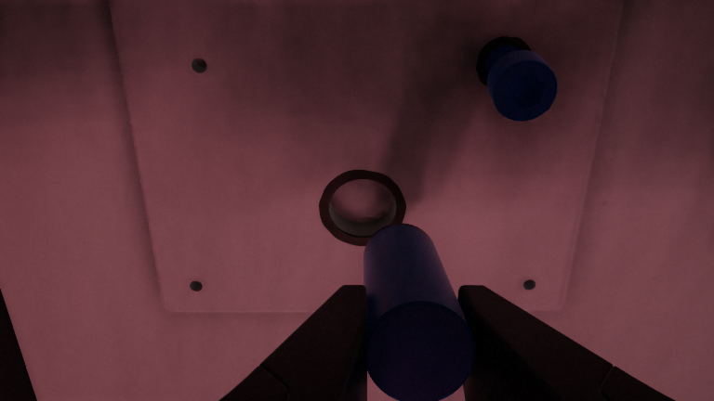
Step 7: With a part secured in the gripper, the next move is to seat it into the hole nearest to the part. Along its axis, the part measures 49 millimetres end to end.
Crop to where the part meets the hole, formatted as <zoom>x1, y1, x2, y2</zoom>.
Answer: <zoom>210, 71, 540, 401</zoom>
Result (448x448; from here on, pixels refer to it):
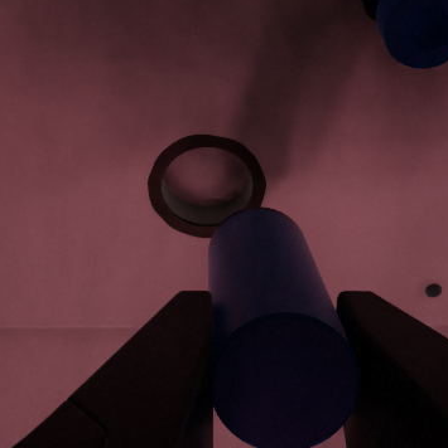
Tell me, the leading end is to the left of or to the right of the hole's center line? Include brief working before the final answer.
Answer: Leading end at [257, 254], hole at [207, 188]
Gap along the axis ≈ 24.1 mm
Pushed straight in, it lands at [248, 181]
Its miss has a component of 41.9 px right
Scale that way ≈ 5.38 px/mm
Offset = 41.9 / 5.38 = 7.8 mm
Final answer: Right
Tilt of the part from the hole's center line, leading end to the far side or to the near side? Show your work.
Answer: Leading end at [257, 254]
30 mm back along its center line: [270, 319]
If it were straight, that would be at [273, 381]
The difference has a component of 54.7 px to the near side
At about 6.0 px/mm, that's 54.7 / 6.0 = 9.1 mm
Its tail end leans asin(9.1 / 30) = 18° that way, so its leading end points to the far side
Final answer: Far side
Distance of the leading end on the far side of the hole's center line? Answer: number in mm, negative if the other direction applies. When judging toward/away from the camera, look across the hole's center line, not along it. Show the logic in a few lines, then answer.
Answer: Leading end at [257, 254], hole at [207, 188]
Gap along the axis ≈ 24.1 mm
Pushed straight in, it lands at [248, 181]
Its miss has a component of 2.8 px to the near side
Scale that way ≈ 4.67 px/mm
Offset = 2.8 / 4.67 = 0.6 mm
Final answer: -0.6
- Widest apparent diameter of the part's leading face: 100 px
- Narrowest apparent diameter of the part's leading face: 95 px
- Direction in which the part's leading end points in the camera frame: [0.01, -0.19, 0.98]
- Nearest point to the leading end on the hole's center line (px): [209, 261]
